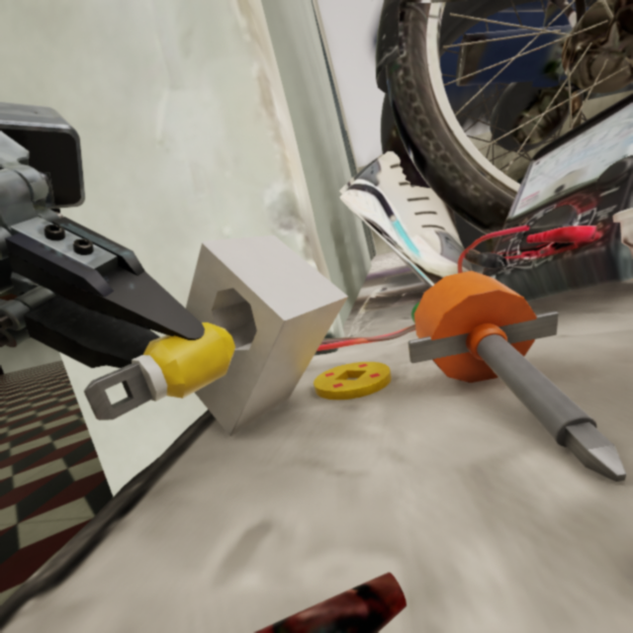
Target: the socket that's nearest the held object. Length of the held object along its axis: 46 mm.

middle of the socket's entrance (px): [233, 320]
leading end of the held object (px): [226, 341]
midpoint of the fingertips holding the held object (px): [199, 356]
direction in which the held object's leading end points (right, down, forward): [0.62, -0.33, 0.71]
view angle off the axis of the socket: 53°
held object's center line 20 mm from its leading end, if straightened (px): [178, 359]
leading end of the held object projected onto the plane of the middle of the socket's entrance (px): [245, 334]
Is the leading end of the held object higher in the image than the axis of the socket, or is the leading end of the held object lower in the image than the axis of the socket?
lower
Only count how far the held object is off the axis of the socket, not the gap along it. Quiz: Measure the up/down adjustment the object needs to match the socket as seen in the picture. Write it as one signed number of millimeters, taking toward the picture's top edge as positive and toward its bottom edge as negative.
+6.9 mm
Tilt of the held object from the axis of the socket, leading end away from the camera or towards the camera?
towards
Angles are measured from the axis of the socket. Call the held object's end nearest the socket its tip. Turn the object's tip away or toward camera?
away
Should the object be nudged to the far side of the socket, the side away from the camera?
Yes
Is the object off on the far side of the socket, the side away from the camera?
No
